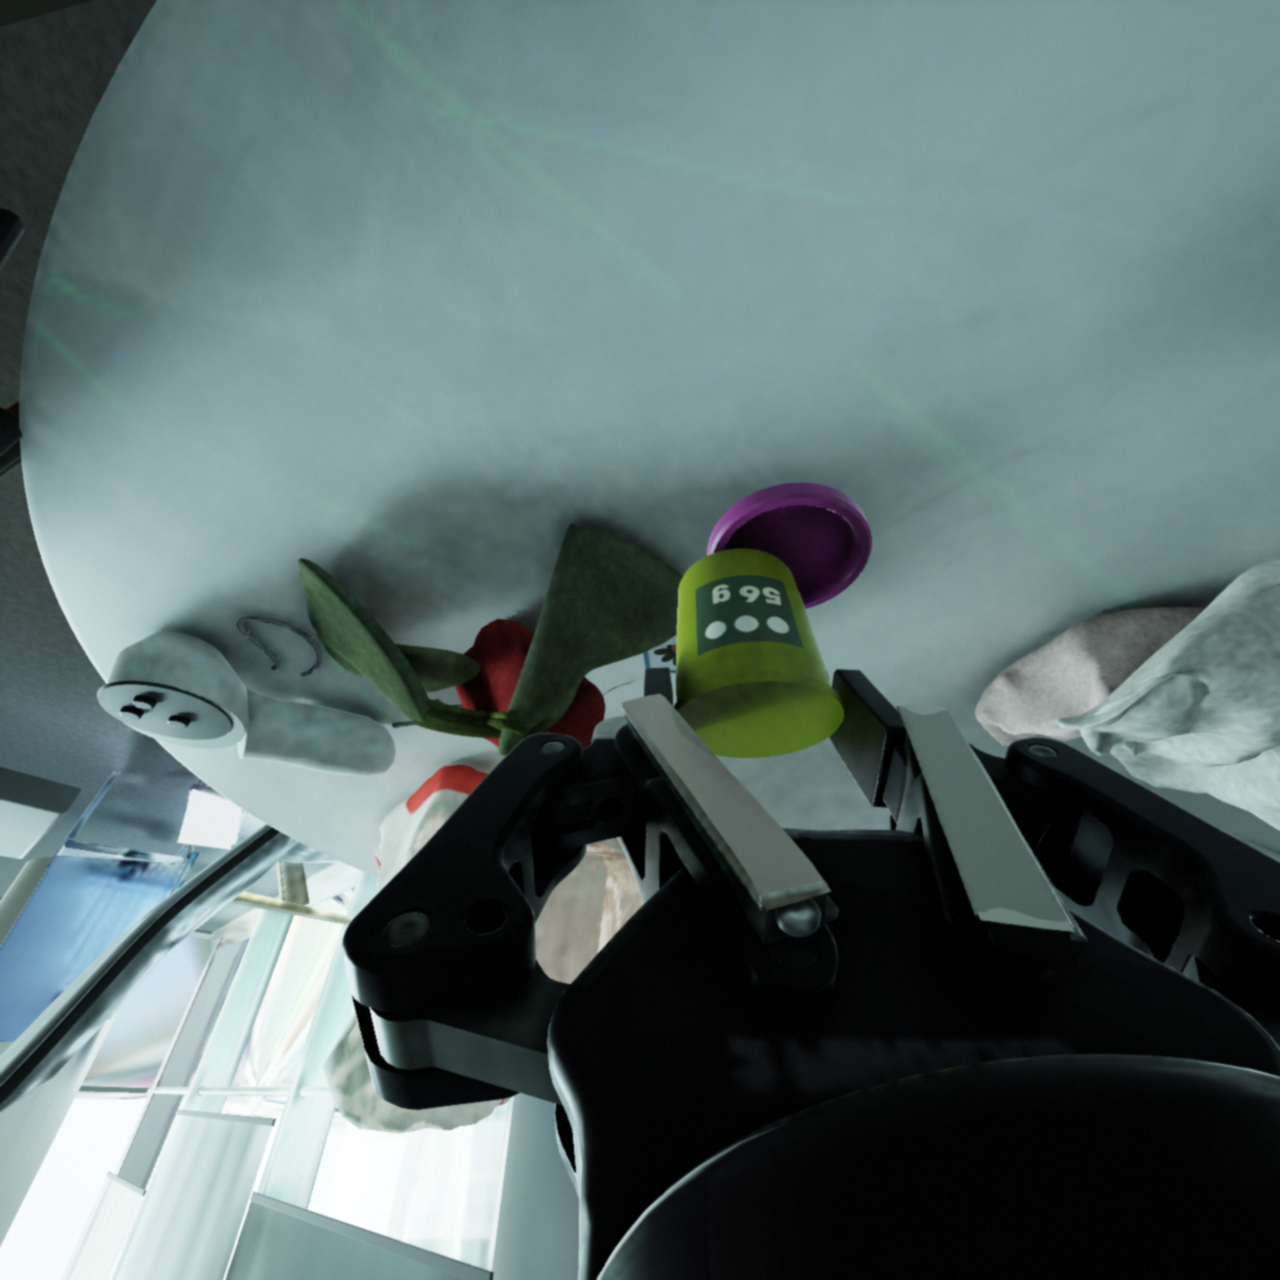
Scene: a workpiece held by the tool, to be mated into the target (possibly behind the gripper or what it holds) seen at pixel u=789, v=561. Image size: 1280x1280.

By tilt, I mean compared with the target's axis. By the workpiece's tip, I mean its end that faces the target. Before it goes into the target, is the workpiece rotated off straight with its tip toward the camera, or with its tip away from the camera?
It's rotated with its tip toward the camera.
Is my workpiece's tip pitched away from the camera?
No.
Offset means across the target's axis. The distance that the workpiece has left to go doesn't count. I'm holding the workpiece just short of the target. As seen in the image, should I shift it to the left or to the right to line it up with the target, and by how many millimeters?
To the right, 17.7 mm
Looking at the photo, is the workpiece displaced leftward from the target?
Yes
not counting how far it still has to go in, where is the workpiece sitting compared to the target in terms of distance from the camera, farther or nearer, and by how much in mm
farther, 5.3 mm
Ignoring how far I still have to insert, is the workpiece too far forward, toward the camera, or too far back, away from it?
It's too far back.
